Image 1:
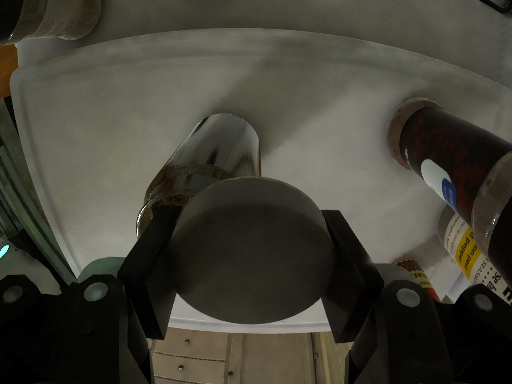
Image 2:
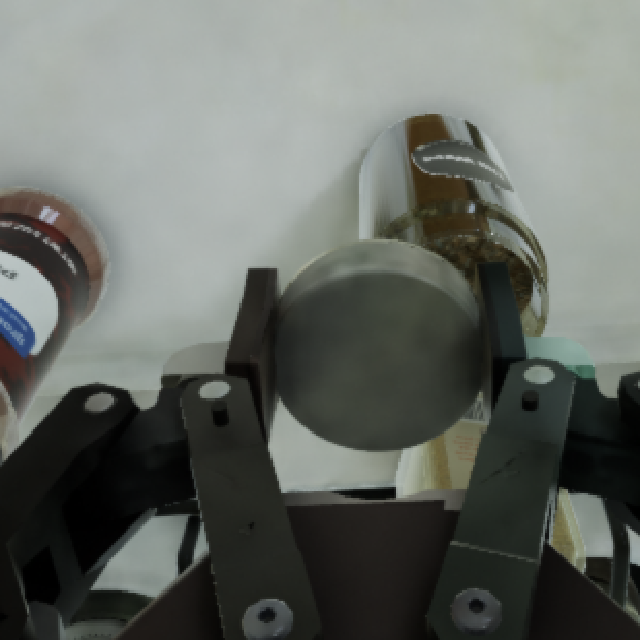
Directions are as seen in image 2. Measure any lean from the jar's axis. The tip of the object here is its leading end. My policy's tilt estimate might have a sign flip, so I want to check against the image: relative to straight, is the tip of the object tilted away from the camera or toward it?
The tip is tilted toward the camera.
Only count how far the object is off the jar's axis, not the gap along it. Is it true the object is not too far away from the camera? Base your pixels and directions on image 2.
No
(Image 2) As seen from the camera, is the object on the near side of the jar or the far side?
far
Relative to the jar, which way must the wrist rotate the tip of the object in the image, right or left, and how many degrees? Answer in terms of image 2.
Left, 2 degrees
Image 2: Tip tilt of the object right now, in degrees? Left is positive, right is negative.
-2°
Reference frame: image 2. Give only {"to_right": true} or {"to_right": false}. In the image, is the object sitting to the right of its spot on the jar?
{"to_right": false}
